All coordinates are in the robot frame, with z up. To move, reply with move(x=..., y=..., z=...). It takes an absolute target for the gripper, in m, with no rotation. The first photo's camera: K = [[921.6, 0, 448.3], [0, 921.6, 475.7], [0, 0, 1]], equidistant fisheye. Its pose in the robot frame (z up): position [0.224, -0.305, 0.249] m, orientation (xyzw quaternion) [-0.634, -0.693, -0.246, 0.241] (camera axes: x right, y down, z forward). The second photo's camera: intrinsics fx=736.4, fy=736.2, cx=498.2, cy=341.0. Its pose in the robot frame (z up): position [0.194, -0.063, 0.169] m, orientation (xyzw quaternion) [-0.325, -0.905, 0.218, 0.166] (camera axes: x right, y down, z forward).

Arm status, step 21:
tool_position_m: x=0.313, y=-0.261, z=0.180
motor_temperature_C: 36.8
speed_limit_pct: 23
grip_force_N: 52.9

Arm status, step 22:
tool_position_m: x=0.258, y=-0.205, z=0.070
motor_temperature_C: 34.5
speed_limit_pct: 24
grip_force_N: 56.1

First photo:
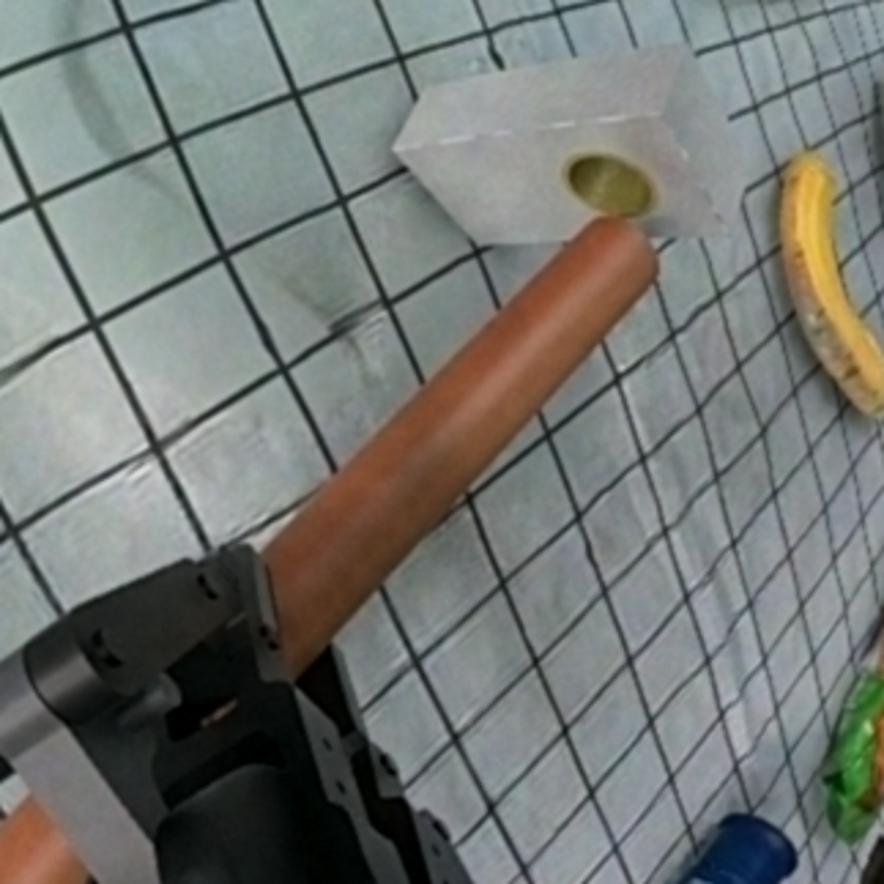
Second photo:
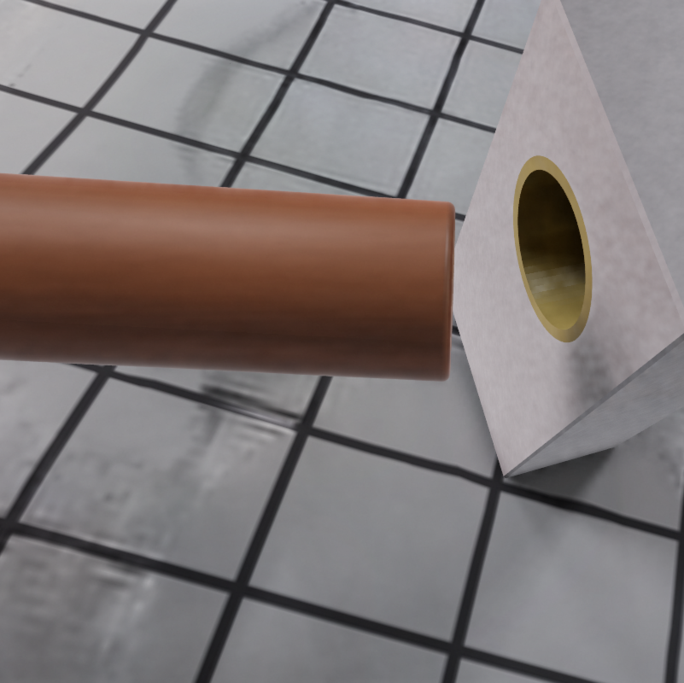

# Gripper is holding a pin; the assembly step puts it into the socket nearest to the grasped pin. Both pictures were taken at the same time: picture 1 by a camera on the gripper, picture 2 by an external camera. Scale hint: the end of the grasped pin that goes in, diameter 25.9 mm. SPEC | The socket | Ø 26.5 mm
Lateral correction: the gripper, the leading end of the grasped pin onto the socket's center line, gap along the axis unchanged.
move(x=0.255, y=-0.213, z=0.064)

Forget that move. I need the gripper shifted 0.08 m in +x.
move(x=0.338, y=-0.205, z=0.070)

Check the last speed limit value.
24%

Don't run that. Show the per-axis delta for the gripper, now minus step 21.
x=-0.055, y=0.056, z=-0.110
